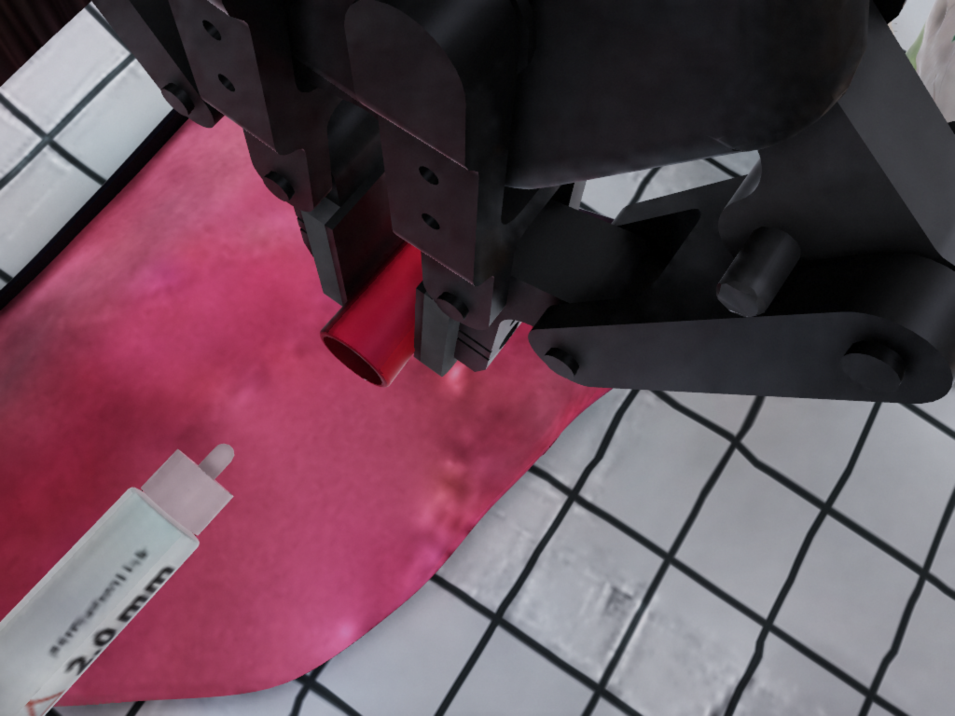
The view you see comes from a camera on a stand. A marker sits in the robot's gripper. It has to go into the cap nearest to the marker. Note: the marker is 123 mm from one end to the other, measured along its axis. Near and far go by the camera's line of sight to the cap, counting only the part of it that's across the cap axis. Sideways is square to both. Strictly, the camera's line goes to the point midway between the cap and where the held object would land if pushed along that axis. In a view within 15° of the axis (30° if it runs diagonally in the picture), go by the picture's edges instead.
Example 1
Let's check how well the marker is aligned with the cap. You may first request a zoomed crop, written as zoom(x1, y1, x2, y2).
zoom(0, 136, 580, 716)
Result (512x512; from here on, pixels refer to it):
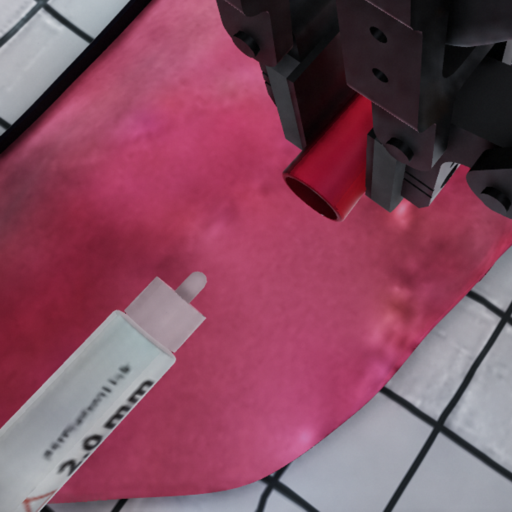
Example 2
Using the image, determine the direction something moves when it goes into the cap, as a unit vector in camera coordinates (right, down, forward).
[0.58, -0.76, 0.31]
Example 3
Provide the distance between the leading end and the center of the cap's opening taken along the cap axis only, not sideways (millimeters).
25.9 mm
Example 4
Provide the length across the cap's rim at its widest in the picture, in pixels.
66 px
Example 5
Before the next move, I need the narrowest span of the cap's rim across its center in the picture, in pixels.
14 px
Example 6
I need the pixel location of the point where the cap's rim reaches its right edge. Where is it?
(336, 219)
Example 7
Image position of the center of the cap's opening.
(311, 198)
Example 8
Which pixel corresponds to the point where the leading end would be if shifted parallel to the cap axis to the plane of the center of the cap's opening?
(287, 175)
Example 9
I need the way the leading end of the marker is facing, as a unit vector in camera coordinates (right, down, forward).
[0.62, -0.73, 0.28]
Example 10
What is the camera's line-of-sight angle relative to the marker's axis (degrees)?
89°
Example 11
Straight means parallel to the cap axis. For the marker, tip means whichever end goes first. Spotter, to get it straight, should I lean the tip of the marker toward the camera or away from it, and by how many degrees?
Away from the camera, 2°
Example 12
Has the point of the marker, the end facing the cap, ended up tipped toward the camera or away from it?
Toward the camera
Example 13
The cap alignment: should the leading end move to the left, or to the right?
right
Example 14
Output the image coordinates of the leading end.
(203, 273)
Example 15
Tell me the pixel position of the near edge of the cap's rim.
(316, 193)
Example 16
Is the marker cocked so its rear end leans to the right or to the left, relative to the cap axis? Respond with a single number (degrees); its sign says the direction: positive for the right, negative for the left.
-3
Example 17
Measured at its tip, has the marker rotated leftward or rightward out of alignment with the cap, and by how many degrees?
Rightward, 3°
